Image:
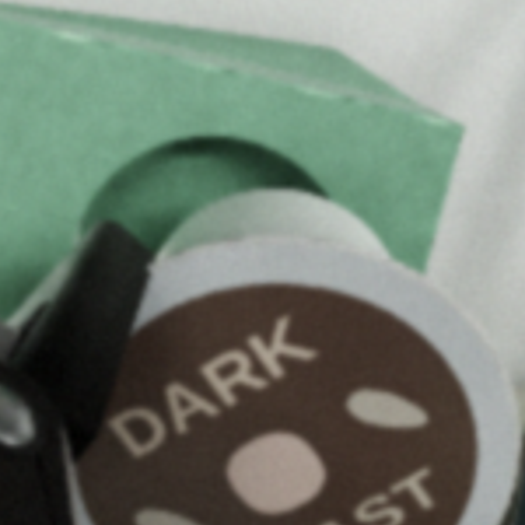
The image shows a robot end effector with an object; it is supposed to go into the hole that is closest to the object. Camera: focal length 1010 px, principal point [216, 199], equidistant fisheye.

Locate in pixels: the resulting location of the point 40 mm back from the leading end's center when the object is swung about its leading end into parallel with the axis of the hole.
[308, 426]
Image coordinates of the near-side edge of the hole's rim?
[180, 137]
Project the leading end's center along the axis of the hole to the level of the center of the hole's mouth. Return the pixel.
[267, 289]
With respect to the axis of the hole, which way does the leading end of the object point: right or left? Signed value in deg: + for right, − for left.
6
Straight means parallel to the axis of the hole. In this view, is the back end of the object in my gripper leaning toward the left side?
Yes
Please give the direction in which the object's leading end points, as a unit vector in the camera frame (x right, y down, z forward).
[0.05, -0.28, 0.96]
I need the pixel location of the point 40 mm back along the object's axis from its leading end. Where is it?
[274, 452]
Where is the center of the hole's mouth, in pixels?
[210, 273]
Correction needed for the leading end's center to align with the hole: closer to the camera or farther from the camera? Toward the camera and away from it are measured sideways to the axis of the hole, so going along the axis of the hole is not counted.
closer
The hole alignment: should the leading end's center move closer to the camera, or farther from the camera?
closer
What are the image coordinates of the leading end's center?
[273, 310]
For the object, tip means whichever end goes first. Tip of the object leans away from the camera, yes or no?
No
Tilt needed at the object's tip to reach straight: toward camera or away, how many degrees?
Away, 3°
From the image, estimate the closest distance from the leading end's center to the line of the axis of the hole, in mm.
9 mm
